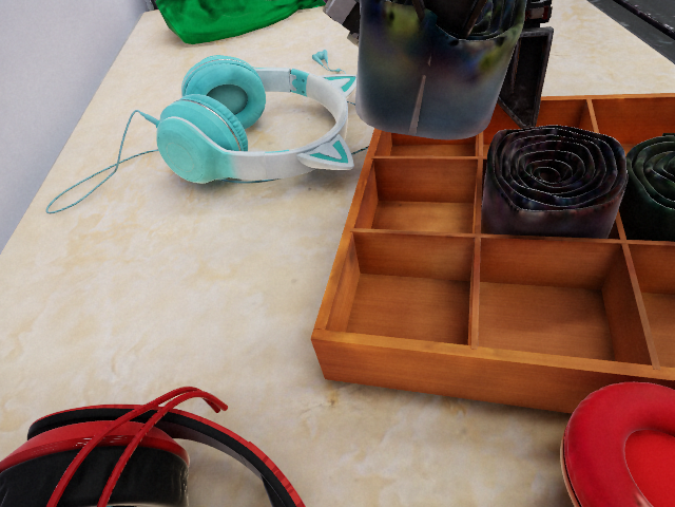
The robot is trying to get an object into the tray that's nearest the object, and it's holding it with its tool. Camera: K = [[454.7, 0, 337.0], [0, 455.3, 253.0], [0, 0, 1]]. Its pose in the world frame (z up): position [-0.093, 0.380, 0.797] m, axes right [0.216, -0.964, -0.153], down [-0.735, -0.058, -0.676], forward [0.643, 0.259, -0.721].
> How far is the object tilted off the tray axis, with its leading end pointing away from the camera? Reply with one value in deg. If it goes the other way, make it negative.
4
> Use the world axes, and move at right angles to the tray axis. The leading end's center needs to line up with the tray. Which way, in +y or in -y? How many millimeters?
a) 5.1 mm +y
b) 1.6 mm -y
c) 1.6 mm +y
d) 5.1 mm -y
a
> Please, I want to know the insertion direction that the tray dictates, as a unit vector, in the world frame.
[0.00, 0.00, -1.00]
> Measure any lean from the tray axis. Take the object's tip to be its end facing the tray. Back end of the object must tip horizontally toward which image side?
Left
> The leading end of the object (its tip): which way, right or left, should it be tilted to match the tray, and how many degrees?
Right, 11°
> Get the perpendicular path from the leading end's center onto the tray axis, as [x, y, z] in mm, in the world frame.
[0.9, 5.1, 0.0]
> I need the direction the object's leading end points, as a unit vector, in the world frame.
[0.05, 0.19, -0.98]
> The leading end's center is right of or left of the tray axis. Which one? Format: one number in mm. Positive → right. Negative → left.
5.0
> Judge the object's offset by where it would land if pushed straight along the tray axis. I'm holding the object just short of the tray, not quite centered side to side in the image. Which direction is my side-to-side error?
Rightward.
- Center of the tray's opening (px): x=418, y=192
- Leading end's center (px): x=423, y=98
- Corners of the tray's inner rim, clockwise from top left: x=372, y=158, x=478, y=159, x=475, y=234, x=353, y=228
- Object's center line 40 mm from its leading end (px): x=436, y=33
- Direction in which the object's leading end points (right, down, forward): [-0.02, 0.62, 0.79]
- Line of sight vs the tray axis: 50 deg
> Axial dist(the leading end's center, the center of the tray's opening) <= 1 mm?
No
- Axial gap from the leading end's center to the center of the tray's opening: 74.5 mm
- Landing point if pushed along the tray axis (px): x=425, y=193
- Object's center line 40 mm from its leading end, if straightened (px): x=422, y=31
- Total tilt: 11 deg
